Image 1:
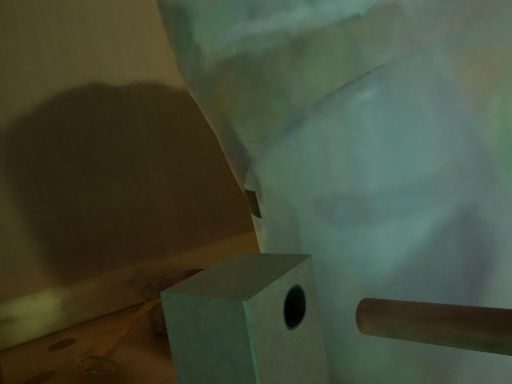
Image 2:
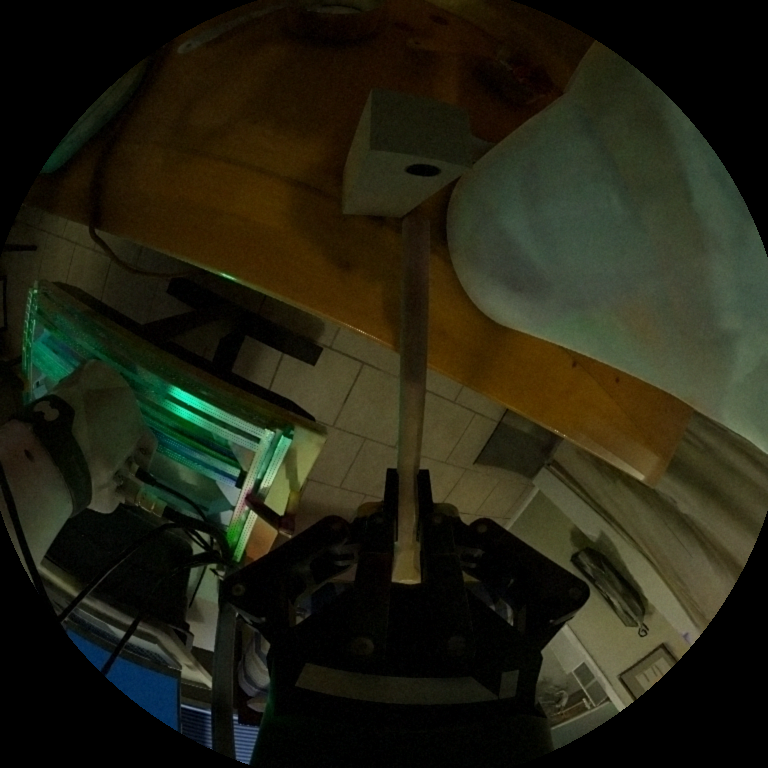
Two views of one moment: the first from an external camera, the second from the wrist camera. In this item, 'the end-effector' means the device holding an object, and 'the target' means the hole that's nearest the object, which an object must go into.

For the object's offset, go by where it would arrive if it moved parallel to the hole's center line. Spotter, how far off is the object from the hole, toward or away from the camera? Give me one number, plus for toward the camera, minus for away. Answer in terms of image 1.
+4 mm
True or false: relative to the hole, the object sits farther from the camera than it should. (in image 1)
False
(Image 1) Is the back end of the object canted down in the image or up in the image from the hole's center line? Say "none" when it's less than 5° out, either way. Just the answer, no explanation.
none
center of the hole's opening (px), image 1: (295, 307)
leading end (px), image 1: (358, 316)
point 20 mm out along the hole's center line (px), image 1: (351, 313)
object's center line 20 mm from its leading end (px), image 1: (429, 322)
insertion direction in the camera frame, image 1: [-0.83, 0.07, 0.56]
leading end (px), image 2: (416, 216)
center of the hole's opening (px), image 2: (422, 170)
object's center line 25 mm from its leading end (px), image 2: (416, 272)
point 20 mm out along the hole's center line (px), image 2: (423, 210)
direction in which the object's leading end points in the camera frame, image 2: [0.00, -0.95, -0.32]
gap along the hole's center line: 24 mm
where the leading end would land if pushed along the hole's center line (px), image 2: (416, 168)
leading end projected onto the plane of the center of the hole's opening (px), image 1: (289, 308)
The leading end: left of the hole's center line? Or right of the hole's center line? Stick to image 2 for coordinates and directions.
left
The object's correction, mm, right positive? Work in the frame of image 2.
3 mm
